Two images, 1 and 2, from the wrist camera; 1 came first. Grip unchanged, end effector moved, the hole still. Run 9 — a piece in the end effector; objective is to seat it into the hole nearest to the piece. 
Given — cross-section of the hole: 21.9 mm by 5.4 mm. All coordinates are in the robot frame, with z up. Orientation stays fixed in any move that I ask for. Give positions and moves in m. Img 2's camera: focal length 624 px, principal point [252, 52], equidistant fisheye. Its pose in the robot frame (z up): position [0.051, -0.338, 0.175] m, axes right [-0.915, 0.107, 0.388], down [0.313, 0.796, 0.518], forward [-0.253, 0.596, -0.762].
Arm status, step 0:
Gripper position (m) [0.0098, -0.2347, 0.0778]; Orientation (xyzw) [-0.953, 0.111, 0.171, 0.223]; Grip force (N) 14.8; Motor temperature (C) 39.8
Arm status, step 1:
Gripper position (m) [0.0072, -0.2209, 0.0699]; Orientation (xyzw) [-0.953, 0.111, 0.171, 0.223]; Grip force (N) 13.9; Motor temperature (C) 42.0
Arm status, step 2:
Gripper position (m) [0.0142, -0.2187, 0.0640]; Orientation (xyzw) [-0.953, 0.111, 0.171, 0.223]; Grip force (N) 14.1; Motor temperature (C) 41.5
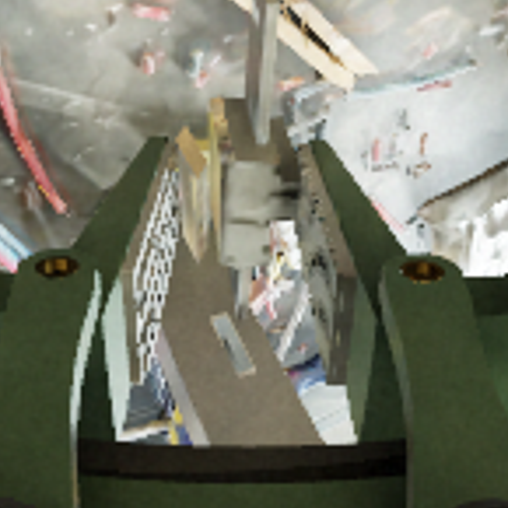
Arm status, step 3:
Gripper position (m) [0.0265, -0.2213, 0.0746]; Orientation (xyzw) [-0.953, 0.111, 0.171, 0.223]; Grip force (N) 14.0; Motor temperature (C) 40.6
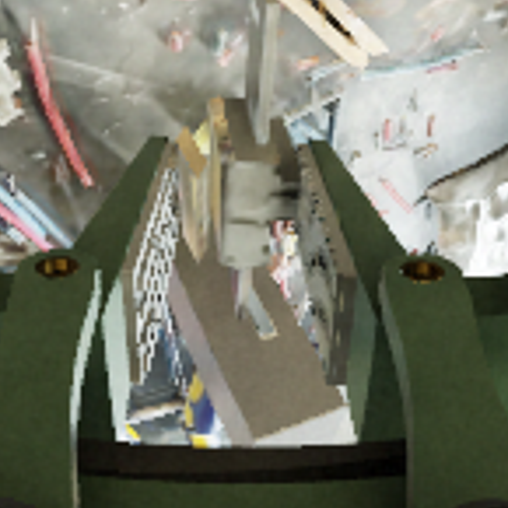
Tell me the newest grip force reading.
14.0 N
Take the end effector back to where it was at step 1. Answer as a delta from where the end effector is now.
[-0.0193, 0.0004, -0.0047]
